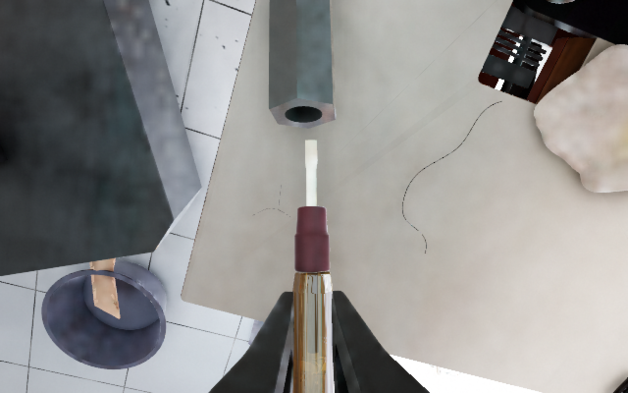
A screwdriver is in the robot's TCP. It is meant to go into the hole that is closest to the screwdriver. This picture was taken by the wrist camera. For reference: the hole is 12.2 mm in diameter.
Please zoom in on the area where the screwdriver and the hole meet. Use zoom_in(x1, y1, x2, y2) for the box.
zoom_in(180, 50, 400, 270)
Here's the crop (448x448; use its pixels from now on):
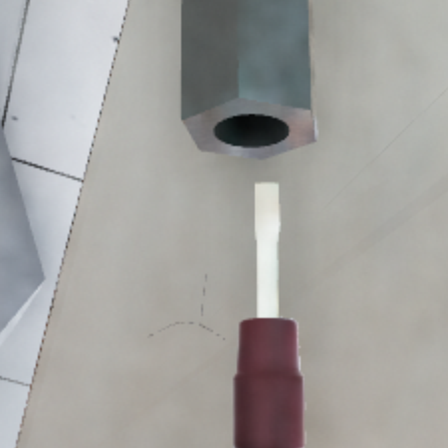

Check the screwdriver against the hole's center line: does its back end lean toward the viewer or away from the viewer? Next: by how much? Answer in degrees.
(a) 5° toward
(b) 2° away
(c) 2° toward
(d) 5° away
d

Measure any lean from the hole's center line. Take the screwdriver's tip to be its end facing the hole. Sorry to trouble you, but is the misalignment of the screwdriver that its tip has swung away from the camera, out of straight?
No

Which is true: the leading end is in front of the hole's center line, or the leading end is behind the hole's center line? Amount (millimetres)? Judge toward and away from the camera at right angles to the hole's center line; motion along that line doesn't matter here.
Behind, 3.1 mm
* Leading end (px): (266, 183)
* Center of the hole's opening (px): (251, 131)
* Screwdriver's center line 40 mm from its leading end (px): (269, 436)
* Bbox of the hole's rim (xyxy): [213, 114, 290, 147]
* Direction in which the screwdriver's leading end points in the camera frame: [-0.01, -0.99, 0.13]
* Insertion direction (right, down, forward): [-0.02, -0.98, 0.21]
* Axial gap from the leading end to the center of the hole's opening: 7.6 mm
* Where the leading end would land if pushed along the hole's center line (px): (265, 139)
